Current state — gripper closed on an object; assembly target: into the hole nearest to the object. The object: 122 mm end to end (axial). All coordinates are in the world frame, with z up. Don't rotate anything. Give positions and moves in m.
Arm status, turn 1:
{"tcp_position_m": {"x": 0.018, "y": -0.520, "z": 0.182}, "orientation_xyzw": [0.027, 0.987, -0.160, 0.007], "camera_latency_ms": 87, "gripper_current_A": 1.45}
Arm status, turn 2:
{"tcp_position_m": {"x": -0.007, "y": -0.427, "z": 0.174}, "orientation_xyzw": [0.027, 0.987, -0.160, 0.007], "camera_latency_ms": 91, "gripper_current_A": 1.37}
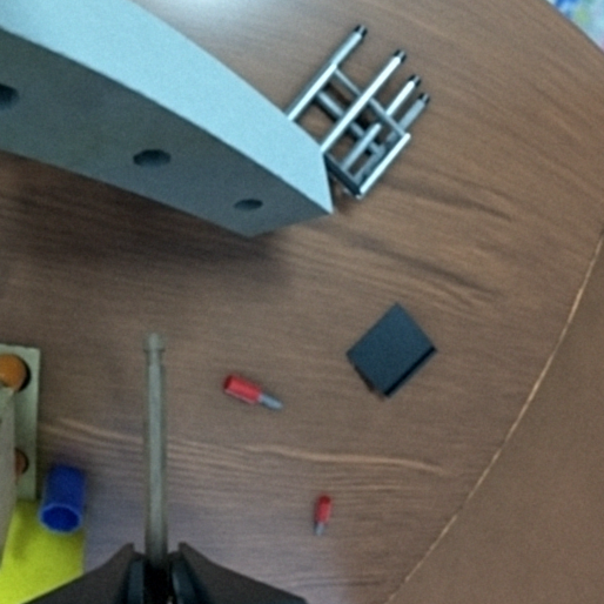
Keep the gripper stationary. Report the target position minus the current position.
{"x": 0.000, "y": 0.000, "z": 0.000}
